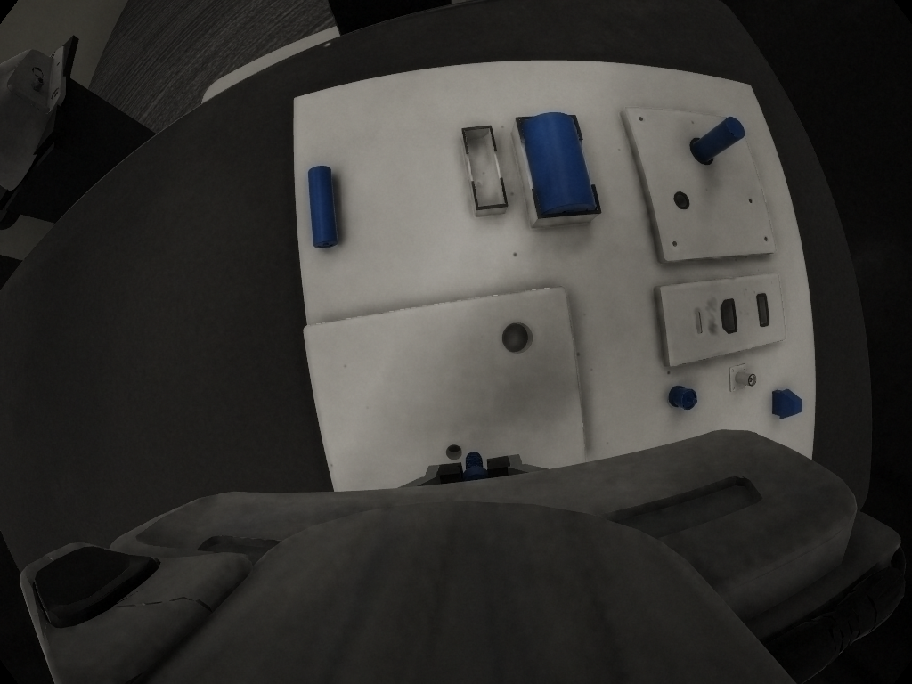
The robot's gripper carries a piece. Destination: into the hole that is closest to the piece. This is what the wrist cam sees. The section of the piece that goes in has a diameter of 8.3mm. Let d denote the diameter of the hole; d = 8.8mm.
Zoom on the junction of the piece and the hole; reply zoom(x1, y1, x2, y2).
zoom(430, 400, 530, 500)
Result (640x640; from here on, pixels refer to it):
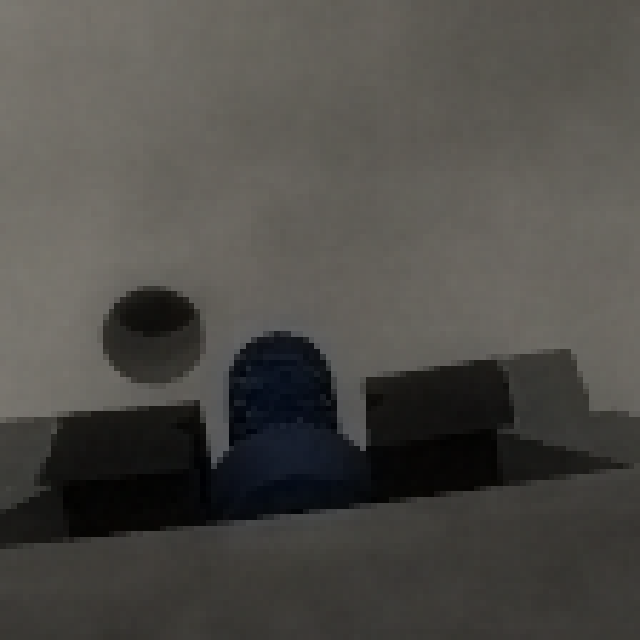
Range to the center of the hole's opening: 21.8 cm
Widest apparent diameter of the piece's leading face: 106 px
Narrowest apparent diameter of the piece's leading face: 94 px
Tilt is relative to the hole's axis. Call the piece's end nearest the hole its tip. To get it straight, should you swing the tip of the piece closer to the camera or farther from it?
farther
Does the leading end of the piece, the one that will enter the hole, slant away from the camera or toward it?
toward
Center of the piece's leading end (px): (279, 379)
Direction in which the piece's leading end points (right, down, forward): [-0.01, -0.13, 0.99]
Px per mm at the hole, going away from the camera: 10.7
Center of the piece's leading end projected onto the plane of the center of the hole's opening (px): (267, 289)
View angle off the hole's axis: 17.9°
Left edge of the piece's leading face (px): (226, 382)
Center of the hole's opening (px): (153, 337)
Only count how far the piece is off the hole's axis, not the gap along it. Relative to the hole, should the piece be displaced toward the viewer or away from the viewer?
Away from the viewer
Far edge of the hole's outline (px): (156, 384)
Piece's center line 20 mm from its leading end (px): (294, 498)
